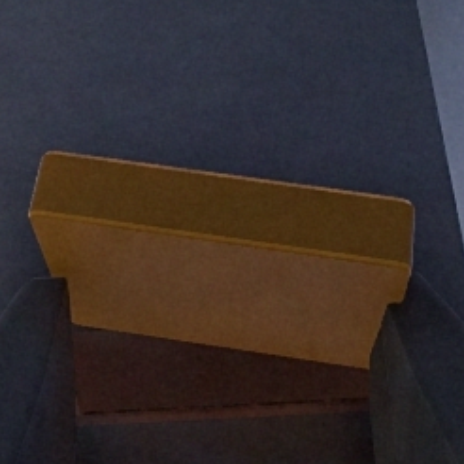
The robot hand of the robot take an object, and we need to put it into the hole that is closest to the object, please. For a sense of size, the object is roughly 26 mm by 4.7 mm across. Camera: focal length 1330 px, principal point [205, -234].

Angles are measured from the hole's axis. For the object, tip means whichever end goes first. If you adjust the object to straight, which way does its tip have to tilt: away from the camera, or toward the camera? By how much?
Toward the camera, 10.6 degrees
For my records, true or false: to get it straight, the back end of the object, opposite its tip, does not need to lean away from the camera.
False
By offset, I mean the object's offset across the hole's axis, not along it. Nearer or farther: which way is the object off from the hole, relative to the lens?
Farther
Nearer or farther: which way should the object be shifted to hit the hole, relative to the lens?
Nearer
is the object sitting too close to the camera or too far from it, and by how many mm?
too far from the camera, 2.4 mm
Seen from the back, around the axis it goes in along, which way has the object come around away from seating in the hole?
Clockwise
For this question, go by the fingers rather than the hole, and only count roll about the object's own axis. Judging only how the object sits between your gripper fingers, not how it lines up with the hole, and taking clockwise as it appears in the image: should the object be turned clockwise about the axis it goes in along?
No
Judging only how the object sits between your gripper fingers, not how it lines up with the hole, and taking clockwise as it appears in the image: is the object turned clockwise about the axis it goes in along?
Yes
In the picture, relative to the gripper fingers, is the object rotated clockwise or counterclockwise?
It's rotated clockwise.
